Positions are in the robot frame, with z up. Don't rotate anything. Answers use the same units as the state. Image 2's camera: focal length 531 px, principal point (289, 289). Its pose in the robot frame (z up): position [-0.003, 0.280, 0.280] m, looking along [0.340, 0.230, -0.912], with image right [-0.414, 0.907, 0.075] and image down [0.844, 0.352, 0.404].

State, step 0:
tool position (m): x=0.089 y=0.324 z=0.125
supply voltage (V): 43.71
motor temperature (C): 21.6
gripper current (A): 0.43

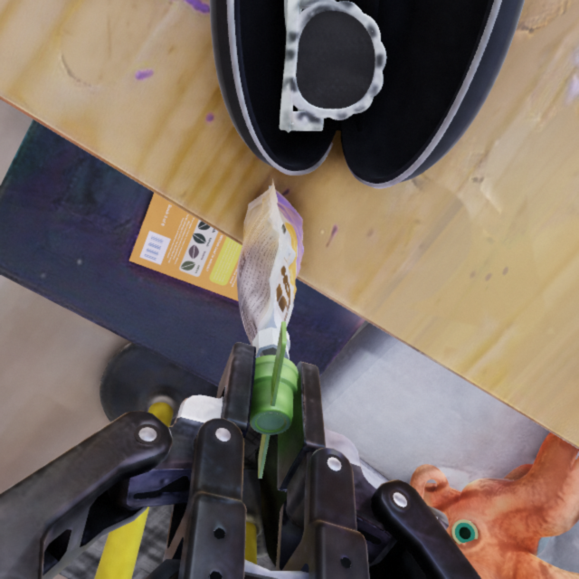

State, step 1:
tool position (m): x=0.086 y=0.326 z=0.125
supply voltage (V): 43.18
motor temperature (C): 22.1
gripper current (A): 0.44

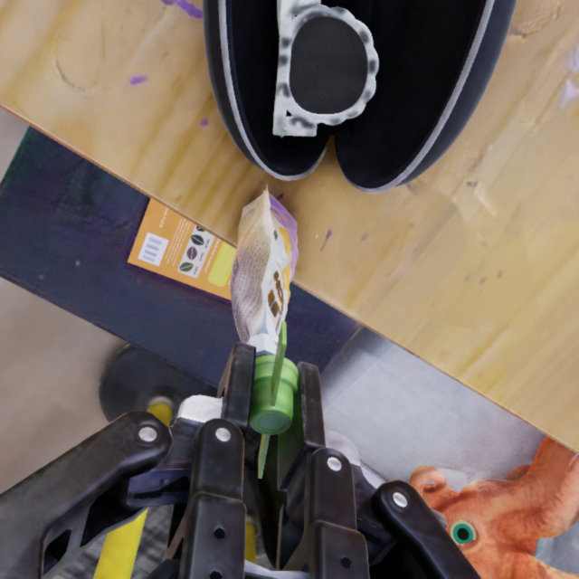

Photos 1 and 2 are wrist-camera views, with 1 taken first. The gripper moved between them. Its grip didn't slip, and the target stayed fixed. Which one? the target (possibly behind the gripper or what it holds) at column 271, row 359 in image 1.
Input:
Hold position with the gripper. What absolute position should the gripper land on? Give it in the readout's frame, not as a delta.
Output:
x=0.086 y=0.326 z=0.125
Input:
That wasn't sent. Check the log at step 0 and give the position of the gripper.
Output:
x=0.089 y=0.324 z=0.125
